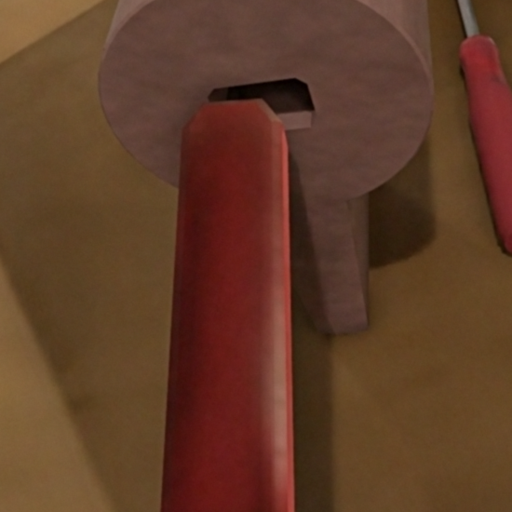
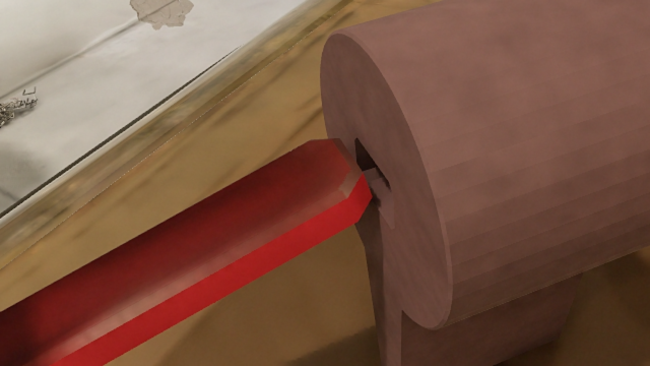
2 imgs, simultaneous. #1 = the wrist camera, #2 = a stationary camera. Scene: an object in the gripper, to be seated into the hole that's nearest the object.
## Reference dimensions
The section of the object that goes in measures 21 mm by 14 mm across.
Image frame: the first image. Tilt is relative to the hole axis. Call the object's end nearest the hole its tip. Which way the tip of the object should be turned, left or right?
It should be turned to the right.
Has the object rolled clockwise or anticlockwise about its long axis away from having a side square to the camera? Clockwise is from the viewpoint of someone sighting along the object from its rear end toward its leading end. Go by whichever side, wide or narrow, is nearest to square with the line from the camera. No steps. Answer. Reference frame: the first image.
Anticlockwise
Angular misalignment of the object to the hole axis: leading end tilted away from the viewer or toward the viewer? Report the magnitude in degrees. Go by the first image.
13 deg toward
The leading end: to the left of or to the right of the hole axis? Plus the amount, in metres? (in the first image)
0.005 m left
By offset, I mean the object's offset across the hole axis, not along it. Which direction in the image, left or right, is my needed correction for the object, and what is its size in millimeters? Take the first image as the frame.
Right, 5 mm
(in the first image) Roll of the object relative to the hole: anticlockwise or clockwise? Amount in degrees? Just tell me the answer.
8 deg clockwise
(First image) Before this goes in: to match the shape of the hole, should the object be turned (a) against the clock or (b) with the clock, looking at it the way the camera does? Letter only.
a
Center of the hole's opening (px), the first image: (262, 108)
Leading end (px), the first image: (236, 112)
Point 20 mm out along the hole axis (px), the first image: (254, 179)
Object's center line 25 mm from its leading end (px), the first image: (233, 221)
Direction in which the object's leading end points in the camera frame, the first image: [0.03, -0.84, 0.55]
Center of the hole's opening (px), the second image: (374, 183)
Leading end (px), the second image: (356, 167)
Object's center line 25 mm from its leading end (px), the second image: (263, 218)
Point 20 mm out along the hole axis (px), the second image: (293, 210)
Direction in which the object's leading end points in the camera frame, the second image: [0.88, -0.48, 0.04]
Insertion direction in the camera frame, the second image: [0.93, -0.31, 0.20]
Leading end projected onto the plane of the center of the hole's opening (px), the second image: (364, 164)
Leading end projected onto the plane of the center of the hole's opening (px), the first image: (237, 105)
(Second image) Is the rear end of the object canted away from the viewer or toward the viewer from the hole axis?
Away
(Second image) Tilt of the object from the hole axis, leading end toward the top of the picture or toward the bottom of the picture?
Up
